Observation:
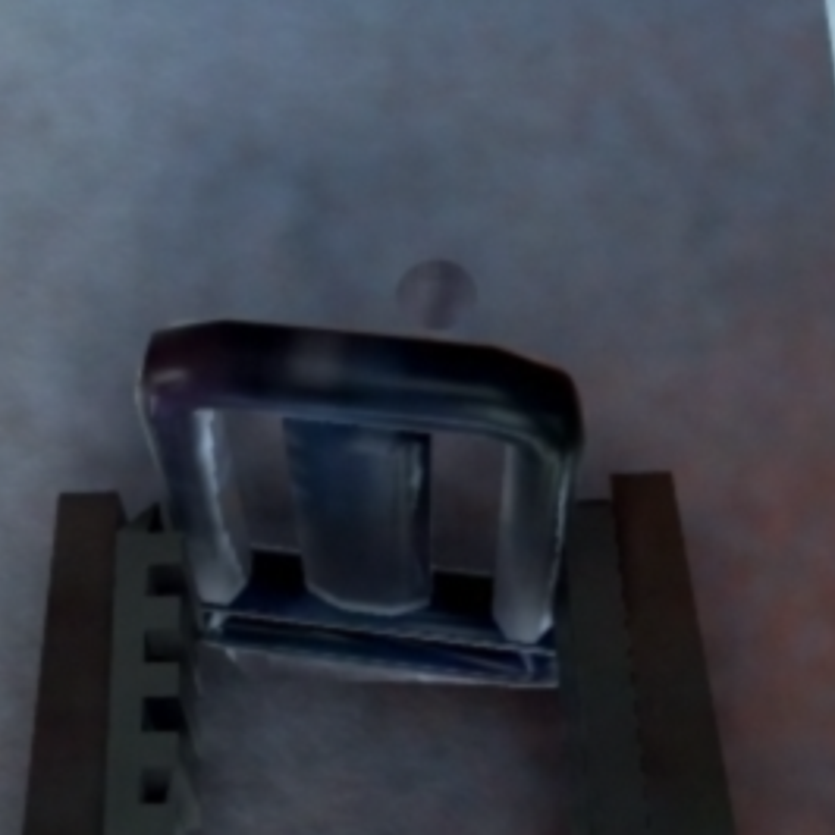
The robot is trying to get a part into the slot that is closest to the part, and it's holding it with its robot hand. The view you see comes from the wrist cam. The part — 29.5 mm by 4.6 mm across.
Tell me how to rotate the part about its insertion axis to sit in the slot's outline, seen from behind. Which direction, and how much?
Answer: Counterclockwise, 7 degrees

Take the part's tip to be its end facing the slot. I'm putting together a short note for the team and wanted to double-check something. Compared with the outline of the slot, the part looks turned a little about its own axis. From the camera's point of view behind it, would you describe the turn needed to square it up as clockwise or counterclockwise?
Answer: Counterclockwise

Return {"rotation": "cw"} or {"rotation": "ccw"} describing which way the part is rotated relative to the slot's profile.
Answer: {"rotation": "cw"}

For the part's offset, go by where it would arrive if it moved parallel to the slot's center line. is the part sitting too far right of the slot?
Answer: no

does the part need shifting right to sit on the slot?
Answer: yes

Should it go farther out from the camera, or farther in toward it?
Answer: Farther out from the camera, 2.0 mm.

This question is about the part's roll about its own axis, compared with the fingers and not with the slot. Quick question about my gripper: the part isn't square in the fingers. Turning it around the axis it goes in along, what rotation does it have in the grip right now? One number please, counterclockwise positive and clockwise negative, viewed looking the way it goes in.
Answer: -9°

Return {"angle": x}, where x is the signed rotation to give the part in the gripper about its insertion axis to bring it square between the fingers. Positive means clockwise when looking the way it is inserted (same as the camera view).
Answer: {"angle": -9}

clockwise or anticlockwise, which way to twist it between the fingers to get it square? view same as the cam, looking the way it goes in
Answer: anticlockwise
